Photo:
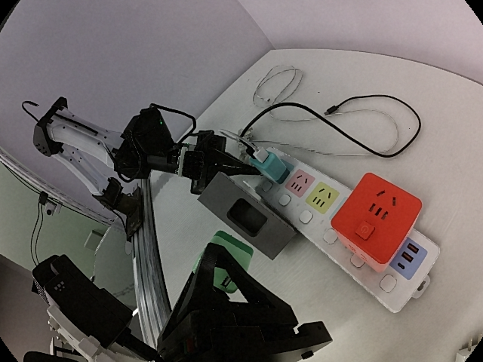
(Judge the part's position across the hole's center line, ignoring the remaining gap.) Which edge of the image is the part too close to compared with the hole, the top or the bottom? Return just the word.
bottom

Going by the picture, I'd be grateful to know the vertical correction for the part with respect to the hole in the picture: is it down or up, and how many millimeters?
Up, 20 mm

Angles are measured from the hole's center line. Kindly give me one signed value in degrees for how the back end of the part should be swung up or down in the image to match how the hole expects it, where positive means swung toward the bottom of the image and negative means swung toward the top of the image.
-14°

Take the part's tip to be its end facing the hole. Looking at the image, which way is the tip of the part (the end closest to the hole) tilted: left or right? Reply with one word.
right

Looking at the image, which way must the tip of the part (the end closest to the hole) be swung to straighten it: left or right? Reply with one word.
left

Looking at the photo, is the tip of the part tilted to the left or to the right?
To the right.

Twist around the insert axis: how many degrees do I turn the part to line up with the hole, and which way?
8°, clockwise

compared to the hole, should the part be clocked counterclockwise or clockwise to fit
clockwise

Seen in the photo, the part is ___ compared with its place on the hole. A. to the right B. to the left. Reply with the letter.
B
